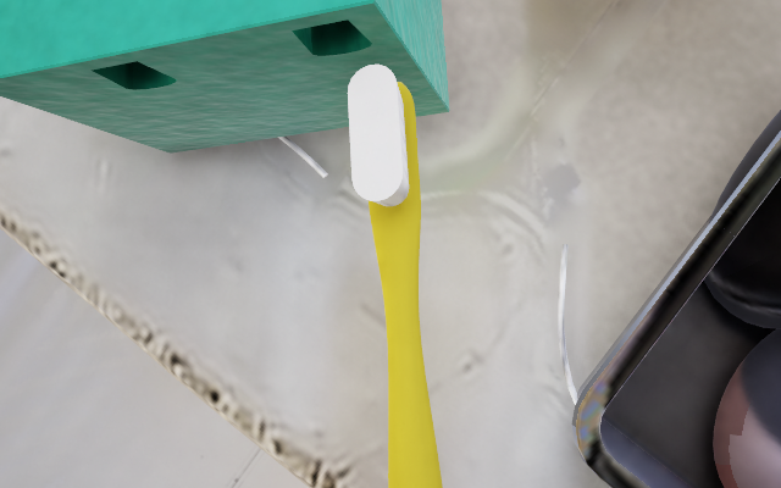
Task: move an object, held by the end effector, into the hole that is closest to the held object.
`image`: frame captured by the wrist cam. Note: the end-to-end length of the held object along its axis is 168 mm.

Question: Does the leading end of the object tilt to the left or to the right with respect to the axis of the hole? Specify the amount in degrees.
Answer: right, 1 degree
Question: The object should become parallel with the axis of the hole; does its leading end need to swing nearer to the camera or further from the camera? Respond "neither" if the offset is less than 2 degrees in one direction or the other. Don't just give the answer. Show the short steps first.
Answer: If it were straight, the object would be seen about 70° from end-on
It's seen about 63° from end-on
Its rear end leans 70 - 63 = 7° nearer to the camera, so its leading end points further from the camera
Answer: nearer
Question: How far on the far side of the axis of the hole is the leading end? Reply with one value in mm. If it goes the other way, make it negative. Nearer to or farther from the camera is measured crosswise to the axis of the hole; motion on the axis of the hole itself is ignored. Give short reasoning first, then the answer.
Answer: Leading end at (380, 75), hole at (333, 40)
Gap along the axis ≈ 8.6 mm
Pushed straight in, it lands at (377, 38)
Its miss has a component of 0.2 px further from the camera
Scale that way ≈ 1.9 px/mm
Offset = 0.2 / 1.9 = 0.1 mm
Answer: +0.1
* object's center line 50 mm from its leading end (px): (394, 303)
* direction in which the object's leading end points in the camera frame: [-0.06, -0.98, 0.21]
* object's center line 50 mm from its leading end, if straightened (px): (395, 304)
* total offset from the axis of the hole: 9.7 mm
